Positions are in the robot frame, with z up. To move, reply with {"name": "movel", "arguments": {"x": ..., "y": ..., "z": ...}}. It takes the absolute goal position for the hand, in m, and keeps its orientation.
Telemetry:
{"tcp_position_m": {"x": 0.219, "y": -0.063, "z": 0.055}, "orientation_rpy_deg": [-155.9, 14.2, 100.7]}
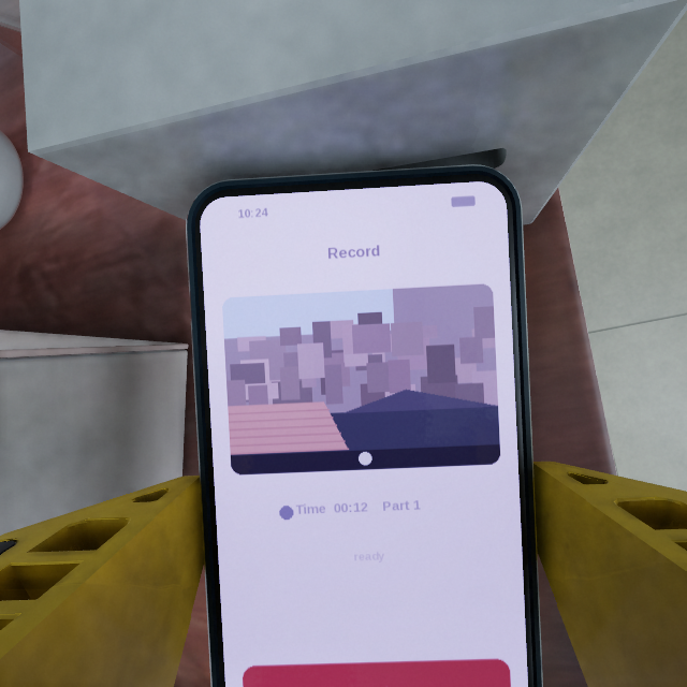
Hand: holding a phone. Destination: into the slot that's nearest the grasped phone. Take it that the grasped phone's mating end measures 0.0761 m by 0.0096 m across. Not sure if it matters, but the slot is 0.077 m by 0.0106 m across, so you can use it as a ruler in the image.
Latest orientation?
[-155.9, 14.2, 100.7]
